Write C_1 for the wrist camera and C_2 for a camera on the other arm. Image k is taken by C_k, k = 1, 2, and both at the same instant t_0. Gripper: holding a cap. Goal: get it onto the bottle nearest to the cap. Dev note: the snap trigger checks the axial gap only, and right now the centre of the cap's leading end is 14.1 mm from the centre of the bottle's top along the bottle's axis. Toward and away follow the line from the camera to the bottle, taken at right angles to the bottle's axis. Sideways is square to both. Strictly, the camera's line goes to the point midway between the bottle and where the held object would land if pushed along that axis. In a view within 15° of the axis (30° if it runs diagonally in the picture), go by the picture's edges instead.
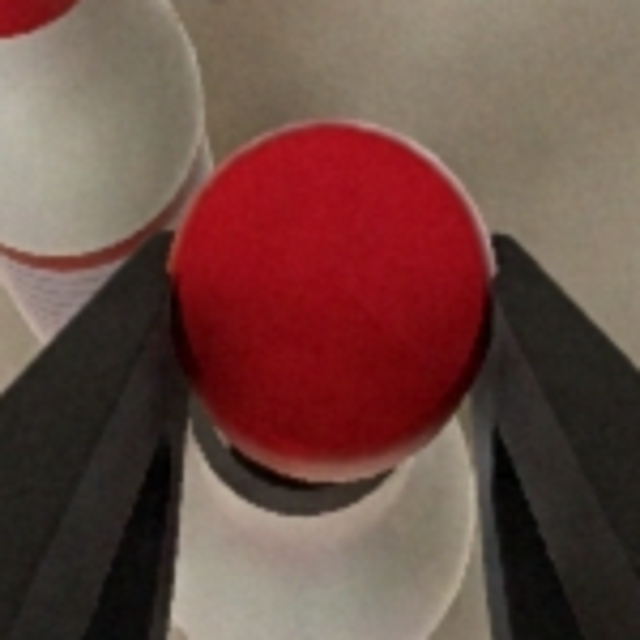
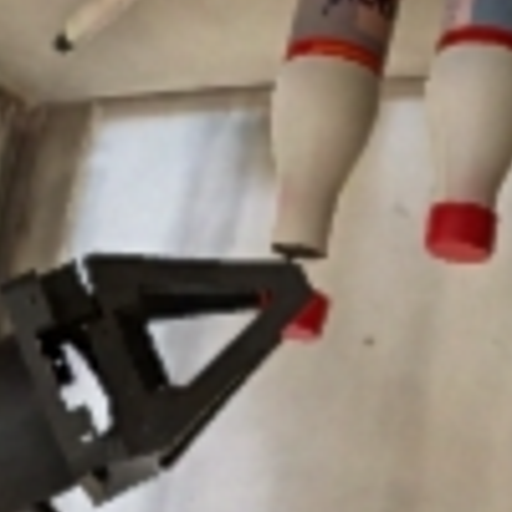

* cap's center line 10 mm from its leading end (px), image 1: (331, 288)
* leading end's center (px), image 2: (298, 293)
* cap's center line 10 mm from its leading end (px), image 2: (291, 319)

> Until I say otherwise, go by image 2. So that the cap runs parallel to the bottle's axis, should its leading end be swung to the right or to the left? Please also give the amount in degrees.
left, 7°

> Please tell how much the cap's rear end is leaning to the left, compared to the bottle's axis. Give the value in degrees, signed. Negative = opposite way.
7
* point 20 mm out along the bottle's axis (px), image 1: (301, 320)

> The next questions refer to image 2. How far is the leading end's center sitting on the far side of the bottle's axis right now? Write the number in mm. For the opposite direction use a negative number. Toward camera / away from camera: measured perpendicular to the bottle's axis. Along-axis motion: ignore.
2.4
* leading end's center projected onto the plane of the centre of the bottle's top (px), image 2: (304, 254)
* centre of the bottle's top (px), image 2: (298, 252)
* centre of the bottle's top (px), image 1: (304, 383)
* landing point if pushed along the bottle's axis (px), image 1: (330, 355)

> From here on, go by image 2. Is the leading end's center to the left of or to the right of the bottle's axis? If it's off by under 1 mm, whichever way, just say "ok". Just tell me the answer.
right
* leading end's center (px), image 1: (330, 310)
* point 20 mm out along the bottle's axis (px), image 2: (290, 306)
